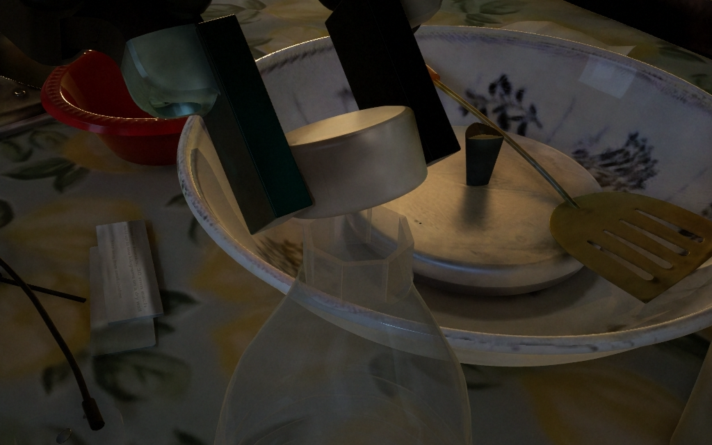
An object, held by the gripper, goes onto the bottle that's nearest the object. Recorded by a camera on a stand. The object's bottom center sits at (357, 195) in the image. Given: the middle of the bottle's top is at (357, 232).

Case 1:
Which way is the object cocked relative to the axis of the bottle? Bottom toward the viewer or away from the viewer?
Toward
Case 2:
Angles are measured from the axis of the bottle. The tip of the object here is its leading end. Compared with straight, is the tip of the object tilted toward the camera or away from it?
The tip is tilted 19° toward the camera.
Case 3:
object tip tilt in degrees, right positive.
17
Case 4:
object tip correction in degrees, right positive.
-17
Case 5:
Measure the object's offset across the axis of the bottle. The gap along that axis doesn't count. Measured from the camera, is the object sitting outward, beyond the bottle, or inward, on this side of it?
Inward
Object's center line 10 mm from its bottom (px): (343, 145)
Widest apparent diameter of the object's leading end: 148 px
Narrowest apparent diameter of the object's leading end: 34 px
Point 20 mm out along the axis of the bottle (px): (360, 145)
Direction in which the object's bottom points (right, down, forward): [0.26, 0.93, 0.26]
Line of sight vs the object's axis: 77°
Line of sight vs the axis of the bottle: 54°
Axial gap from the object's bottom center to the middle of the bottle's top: 10.7 mm
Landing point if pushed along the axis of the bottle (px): (355, 239)
